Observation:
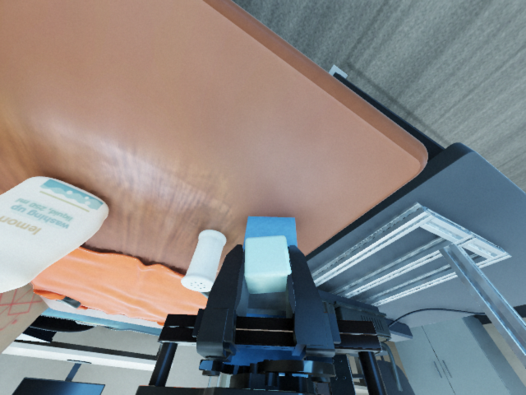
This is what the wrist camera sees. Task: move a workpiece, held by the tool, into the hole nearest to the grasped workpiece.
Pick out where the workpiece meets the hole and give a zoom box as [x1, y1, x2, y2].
[220, 220, 320, 320]
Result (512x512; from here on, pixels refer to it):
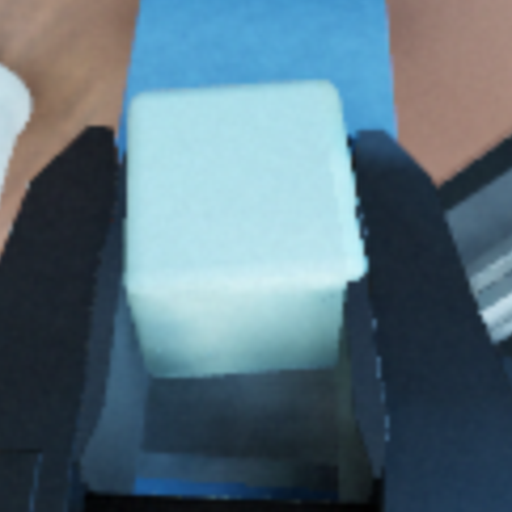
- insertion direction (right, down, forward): [0.03, 0.74, 0.67]
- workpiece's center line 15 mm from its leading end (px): (241, 216)
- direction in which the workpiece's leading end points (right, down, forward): [0.04, 0.73, 0.68]
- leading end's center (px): (244, 273)
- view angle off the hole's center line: 22°
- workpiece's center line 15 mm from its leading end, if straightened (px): (243, 214)
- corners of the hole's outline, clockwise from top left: (153, 226), (358, 236), (368, 466), (125, 450)
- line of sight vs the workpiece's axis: 24°
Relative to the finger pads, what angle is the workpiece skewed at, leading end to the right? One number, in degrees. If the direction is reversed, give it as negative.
0
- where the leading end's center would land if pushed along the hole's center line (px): (245, 300)
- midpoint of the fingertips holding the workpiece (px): (245, 170)
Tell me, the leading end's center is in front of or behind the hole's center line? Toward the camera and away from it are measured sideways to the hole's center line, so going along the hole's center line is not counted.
behind
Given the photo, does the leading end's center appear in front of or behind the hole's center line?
behind
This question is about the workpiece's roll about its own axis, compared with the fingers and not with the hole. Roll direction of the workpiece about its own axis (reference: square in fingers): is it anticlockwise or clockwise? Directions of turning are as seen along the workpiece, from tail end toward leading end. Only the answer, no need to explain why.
anticlockwise
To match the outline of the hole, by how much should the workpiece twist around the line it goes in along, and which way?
Clockwise, 7°.
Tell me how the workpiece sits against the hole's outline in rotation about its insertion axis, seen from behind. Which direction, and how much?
Counterclockwise, 7 degrees
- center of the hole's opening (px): (250, 335)
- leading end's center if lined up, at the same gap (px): (250, 309)
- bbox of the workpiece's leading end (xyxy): [147, 179, 357, 384]
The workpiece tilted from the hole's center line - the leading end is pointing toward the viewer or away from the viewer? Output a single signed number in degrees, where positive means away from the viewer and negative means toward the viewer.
1
